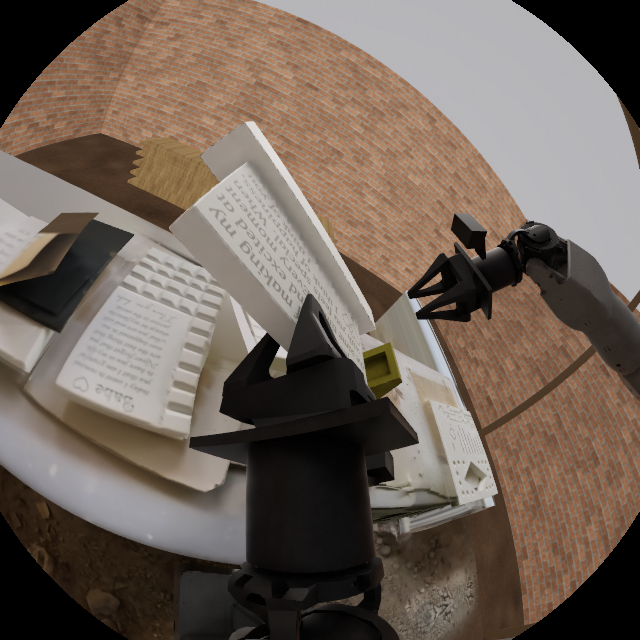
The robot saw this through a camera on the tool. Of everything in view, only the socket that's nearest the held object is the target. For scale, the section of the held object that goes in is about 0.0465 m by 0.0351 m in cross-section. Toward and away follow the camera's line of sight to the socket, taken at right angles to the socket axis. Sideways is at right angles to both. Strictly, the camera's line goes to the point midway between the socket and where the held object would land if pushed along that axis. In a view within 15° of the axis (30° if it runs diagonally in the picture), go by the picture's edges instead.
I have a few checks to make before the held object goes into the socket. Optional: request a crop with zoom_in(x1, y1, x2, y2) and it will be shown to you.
zoom_in(270, 240, 490, 460)
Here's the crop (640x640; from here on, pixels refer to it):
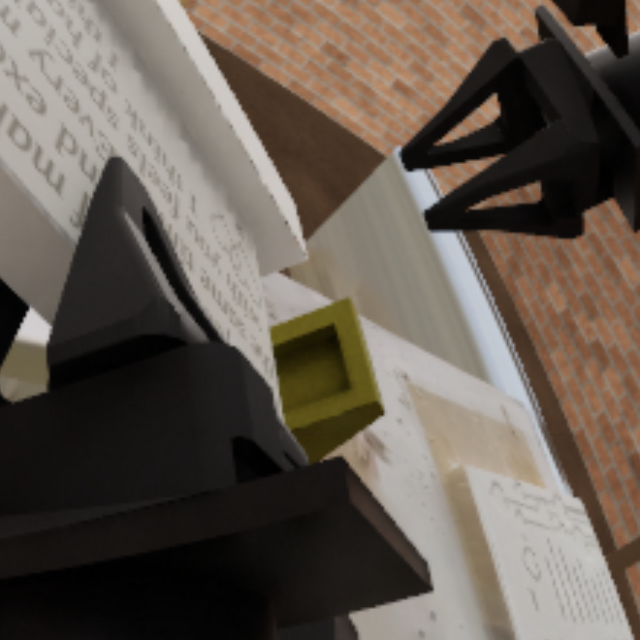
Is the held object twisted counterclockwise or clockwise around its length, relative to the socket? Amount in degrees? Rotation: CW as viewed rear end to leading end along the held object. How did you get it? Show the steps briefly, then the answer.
Across its leading end, its midline runs from (206, 268) to (301, 231)
Matched to the socket, that would run from (206, 269) to (301, 231)
So it's rolled about 0°
Answer: 0°
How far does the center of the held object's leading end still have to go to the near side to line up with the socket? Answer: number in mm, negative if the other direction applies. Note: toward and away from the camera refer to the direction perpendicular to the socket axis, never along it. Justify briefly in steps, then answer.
Leading end at (253, 250), socket at (296, 372)
Gap along the axis ≈ 84.3 mm
Pushed straight in, it lands at (315, 337)
Its miss has a component of 15.3 px to the far side
Scale that way ≈ 1.58 px/mm
Offset = 15.3 / 1.58 = 9.7 mm
Answer: 9.7
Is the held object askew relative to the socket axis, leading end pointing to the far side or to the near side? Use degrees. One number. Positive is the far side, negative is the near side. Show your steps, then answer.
If it were straight, the held object would be seen about 42° from end-on
It's seen about 46° from end-on
Its rear end leans 46 - 42 = 4° to the far side, so its leading end points to the near side
Answer: -4
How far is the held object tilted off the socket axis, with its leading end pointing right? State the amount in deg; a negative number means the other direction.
-2
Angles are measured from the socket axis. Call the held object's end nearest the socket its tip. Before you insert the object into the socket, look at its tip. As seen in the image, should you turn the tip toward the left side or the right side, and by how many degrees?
The right side, 2 degrees
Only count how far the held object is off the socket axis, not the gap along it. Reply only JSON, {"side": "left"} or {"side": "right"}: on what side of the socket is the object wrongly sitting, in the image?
{"side": "right"}
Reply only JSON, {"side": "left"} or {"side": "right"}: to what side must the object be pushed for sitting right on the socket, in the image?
{"side": "left"}
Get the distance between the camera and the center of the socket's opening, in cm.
39.2 cm
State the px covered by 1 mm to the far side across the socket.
1.6
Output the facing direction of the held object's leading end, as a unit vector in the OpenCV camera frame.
[0.48, 0.62, 0.62]
